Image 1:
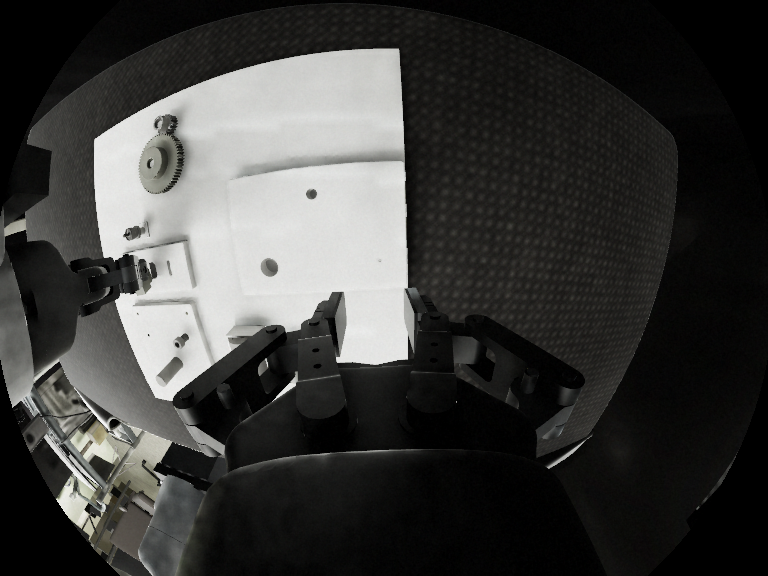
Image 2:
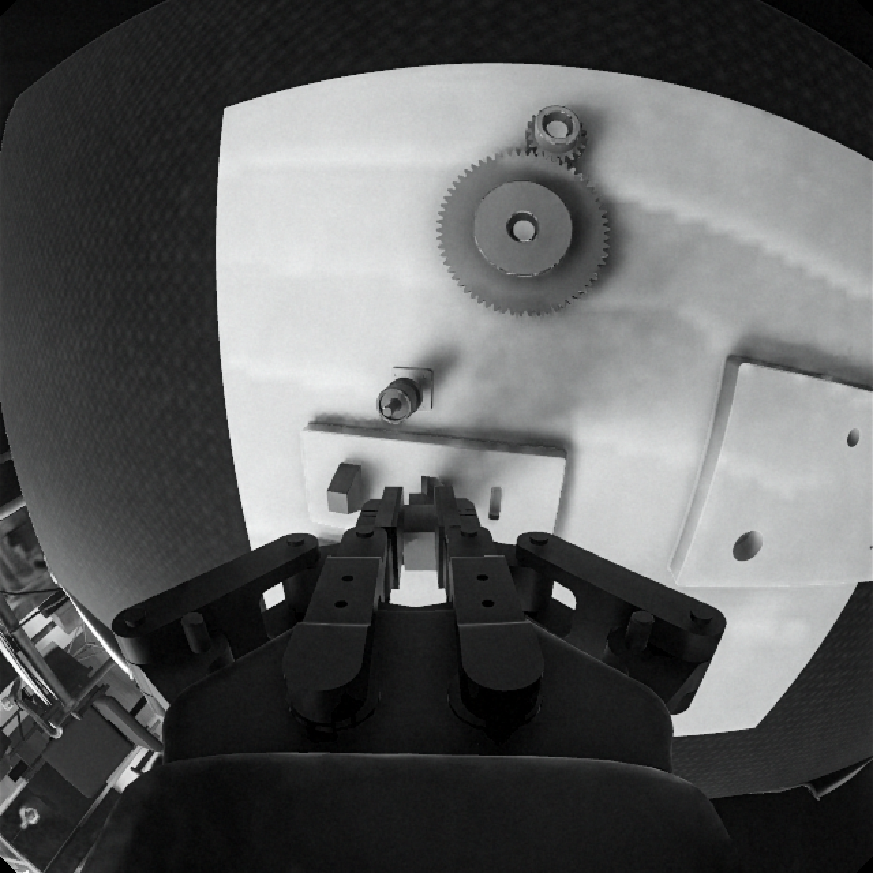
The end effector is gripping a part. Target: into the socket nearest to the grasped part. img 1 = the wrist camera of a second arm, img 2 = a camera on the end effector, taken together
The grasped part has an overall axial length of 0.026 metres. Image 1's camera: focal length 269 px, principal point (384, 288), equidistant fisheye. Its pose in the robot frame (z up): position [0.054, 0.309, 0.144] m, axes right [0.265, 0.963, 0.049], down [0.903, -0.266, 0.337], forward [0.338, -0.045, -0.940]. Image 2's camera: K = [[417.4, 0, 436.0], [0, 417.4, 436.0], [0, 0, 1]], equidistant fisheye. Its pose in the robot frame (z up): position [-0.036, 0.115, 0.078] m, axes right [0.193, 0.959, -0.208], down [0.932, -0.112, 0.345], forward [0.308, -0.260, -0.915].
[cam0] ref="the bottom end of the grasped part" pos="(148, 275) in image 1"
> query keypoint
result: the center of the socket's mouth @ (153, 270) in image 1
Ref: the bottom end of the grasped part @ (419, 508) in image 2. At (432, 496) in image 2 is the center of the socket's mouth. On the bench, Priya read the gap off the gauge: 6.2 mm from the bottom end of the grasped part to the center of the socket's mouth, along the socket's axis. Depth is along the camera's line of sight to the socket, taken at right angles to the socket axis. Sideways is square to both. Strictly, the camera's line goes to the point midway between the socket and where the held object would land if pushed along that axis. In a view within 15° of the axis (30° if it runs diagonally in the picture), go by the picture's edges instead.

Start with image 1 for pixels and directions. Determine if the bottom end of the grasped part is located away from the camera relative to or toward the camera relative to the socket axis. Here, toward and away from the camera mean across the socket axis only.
away
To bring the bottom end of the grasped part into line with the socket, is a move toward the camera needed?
yes
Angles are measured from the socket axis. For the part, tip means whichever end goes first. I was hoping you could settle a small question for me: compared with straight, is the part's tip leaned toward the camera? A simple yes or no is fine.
No
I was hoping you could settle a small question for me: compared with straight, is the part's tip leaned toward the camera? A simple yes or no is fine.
No
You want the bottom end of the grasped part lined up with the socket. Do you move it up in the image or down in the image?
up
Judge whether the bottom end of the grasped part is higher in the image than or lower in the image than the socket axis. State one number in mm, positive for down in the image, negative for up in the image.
2.1
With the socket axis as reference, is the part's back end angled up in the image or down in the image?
down
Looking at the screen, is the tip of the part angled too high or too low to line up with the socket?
Too high
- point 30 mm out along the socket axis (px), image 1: (135, 279)
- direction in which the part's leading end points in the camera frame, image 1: [-0.29, -0.46, 0.84]
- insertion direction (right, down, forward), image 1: [-0.05, -0.34, 0.94]
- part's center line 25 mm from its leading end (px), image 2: (419, 550)
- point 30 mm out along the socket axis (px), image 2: (415, 534)
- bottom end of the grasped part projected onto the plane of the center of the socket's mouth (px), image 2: (423, 501)
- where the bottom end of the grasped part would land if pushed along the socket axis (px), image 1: (151, 273)
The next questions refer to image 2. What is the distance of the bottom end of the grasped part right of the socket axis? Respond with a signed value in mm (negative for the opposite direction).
-2.9
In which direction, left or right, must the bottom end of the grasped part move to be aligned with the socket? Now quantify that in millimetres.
right, 2.9 mm
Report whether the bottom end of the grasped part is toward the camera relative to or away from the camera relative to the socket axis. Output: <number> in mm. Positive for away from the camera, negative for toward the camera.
4.3
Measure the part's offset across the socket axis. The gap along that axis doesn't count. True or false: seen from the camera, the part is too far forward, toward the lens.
False
